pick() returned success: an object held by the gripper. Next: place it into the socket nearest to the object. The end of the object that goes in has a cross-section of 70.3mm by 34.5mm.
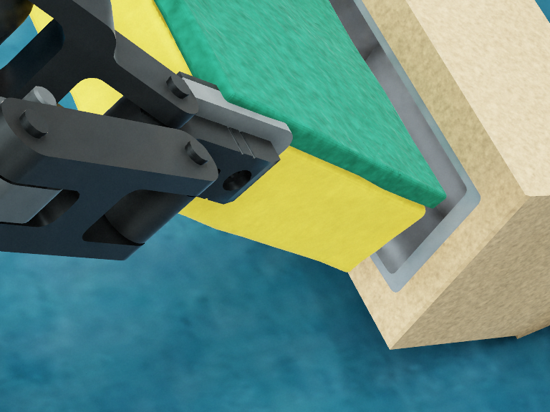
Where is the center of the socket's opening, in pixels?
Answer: [363, 126]
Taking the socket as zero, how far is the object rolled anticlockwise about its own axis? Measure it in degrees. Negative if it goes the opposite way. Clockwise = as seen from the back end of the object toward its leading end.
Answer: 0
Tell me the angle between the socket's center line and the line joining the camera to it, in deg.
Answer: 47°
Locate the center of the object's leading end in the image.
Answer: [336, 131]
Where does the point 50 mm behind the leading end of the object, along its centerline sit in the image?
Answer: [231, 80]
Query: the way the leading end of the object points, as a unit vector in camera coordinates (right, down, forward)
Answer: [0.52, 0.20, 0.83]
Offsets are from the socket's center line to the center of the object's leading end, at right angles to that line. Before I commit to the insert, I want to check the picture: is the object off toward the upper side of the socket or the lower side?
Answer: It's off toward the lower side in the picture.
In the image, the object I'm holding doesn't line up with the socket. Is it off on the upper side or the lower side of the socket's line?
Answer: lower
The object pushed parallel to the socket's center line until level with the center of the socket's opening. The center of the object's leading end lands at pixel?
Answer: [361, 131]
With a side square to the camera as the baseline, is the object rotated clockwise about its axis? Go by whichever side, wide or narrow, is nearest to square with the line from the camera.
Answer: yes
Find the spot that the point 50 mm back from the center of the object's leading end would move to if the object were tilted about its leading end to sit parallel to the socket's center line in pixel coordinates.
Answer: [179, 132]
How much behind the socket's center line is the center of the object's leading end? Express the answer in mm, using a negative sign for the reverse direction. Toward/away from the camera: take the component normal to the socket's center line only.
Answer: 0.8
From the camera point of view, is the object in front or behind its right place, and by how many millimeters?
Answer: Behind, 0.8 mm
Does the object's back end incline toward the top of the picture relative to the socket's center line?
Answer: yes
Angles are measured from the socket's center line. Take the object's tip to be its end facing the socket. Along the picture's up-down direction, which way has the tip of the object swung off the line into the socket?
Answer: Downward
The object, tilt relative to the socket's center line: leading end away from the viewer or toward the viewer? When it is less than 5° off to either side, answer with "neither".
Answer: away
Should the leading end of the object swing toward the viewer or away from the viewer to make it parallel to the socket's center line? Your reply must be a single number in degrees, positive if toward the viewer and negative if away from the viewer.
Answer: 18
